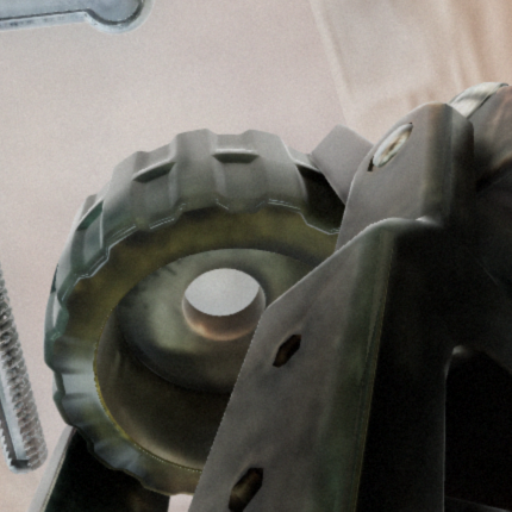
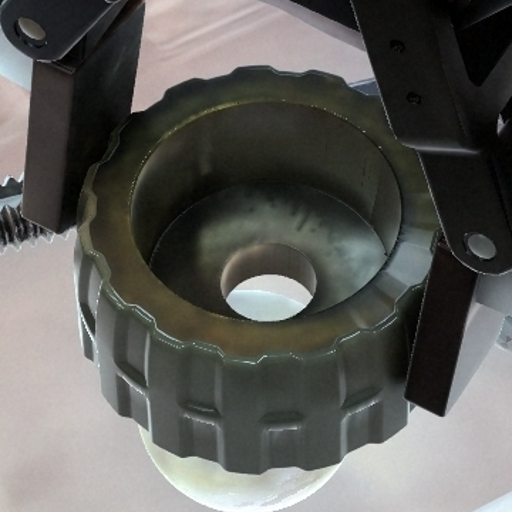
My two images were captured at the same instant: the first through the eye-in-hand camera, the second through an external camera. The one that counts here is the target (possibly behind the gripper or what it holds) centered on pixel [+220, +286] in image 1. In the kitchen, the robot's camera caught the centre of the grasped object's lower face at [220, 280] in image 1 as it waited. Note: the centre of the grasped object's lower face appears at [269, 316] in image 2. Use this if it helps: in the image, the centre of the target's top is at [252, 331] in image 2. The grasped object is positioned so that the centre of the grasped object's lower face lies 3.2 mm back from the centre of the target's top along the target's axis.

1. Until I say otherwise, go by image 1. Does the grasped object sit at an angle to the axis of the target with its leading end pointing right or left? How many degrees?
5 degrees left
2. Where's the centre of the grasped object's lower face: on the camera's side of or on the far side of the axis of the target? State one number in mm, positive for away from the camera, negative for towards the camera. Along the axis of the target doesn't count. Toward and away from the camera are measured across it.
-3
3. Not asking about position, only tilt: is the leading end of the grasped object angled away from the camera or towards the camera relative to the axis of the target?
Towards
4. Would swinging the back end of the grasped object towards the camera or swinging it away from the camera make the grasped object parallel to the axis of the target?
Towards
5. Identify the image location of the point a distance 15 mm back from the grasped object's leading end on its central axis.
[225, 321]
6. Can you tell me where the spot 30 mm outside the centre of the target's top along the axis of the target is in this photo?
[215, 365]
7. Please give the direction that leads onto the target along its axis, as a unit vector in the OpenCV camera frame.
[0.08, -0.37, 0.93]
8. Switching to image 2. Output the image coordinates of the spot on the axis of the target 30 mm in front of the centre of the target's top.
[258, 207]
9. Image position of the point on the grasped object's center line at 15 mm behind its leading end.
[267, 262]
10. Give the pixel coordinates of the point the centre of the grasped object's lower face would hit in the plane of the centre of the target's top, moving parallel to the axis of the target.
[268, 329]
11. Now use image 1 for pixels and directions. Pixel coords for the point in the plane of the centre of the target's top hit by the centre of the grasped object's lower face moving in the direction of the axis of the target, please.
[221, 273]
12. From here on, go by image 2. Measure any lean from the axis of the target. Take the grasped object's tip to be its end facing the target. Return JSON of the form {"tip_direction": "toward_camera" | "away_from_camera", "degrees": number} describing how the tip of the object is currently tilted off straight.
{"tip_direction": "away_from_camera", "degrees": 6}
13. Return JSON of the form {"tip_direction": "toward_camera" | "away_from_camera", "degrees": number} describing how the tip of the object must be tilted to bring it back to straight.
{"tip_direction": "toward_camera", "degrees": 6}
